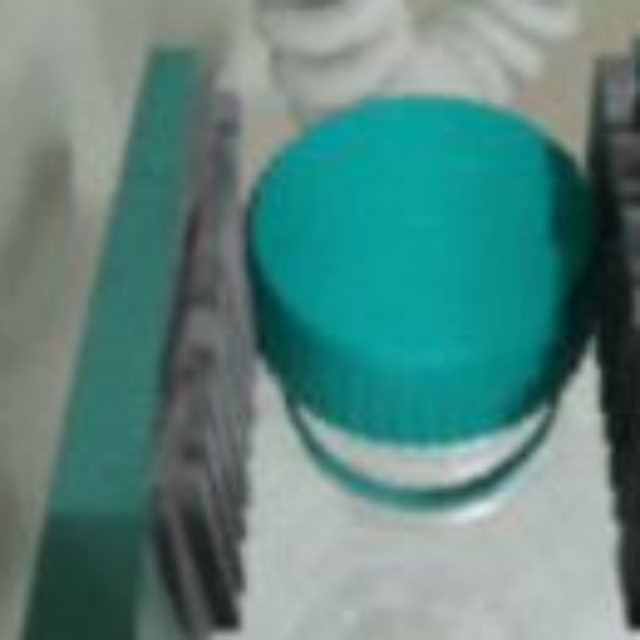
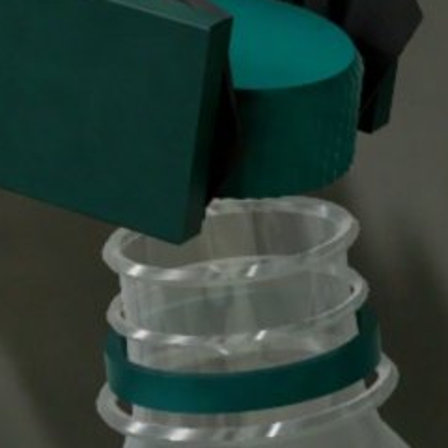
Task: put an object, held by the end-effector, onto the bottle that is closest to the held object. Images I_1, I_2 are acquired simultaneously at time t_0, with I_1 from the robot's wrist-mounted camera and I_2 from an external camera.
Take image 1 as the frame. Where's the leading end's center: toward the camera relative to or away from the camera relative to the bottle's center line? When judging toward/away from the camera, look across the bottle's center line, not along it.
Toward
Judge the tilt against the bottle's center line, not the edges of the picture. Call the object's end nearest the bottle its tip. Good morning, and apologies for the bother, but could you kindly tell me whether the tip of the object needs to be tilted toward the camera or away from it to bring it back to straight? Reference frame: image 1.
Away
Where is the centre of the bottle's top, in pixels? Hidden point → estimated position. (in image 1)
(423, 324)
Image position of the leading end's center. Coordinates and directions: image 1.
(423, 300)
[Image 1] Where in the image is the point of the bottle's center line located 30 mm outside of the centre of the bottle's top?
(428, 180)
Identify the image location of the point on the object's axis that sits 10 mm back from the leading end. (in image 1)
(422, 229)
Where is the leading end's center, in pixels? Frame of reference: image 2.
(206, 140)
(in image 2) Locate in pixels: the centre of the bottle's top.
(229, 231)
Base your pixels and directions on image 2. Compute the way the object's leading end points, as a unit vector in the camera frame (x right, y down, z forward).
[-0.09, 0.92, 0.38]
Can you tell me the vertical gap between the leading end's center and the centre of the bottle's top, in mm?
10.2 mm
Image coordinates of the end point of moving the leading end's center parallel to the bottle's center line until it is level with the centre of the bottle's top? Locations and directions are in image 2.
(216, 230)
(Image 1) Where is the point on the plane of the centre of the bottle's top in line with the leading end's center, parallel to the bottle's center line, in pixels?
(422, 341)
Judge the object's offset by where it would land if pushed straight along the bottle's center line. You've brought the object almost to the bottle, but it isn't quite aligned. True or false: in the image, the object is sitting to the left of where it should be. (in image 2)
True
